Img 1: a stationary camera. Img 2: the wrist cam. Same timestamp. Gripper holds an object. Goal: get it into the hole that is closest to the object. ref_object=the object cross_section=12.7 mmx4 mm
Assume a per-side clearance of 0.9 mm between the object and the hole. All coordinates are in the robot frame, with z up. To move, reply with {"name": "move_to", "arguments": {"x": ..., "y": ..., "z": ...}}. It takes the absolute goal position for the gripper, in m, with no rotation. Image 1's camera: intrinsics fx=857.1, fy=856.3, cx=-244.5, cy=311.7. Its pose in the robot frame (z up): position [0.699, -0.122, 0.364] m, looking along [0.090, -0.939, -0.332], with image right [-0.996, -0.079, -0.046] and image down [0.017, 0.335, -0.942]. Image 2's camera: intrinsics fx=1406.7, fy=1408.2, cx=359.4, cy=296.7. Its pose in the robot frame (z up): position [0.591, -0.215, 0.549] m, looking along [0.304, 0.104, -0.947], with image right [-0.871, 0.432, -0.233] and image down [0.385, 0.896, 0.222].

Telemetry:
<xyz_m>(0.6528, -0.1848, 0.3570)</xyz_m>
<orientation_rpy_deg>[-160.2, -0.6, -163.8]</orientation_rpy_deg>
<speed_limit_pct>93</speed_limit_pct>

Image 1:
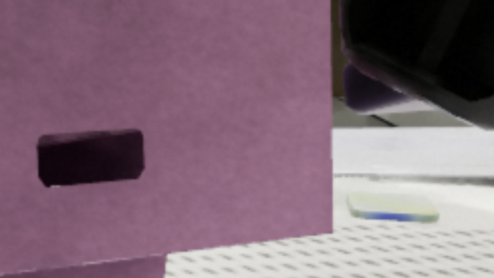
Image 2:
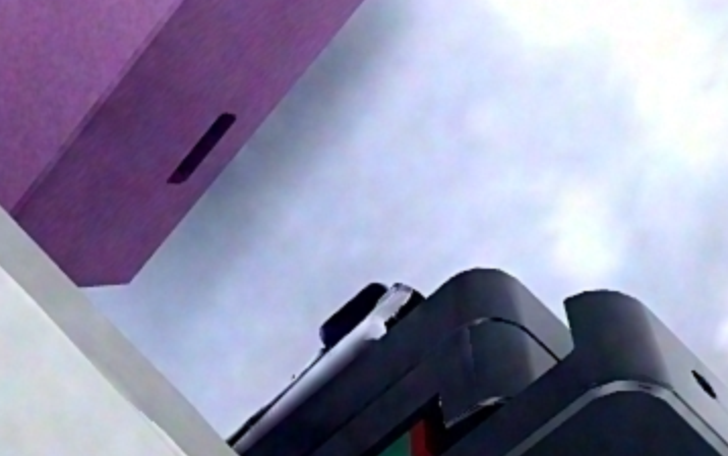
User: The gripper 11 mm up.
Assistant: {"name": "move_to", "arguments": {"x": 0.6528, "y": -0.1848, "z": 0.3680}}
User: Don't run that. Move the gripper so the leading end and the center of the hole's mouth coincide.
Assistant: {"name": "move_to", "arguments": {"x": 0.6665, "y": -0.2146, "z": 0.3473}}
